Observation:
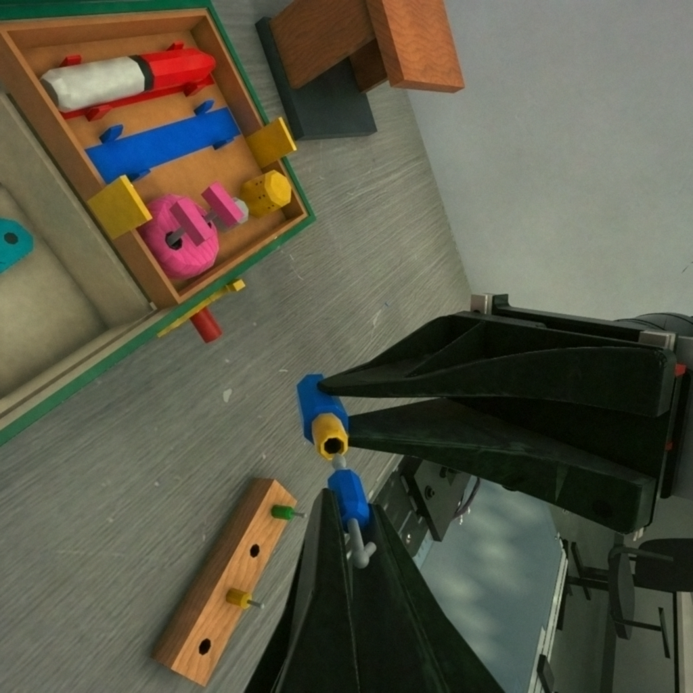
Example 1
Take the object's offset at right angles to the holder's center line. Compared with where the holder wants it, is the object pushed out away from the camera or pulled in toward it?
Pulled in

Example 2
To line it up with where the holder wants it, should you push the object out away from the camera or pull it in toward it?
Push out
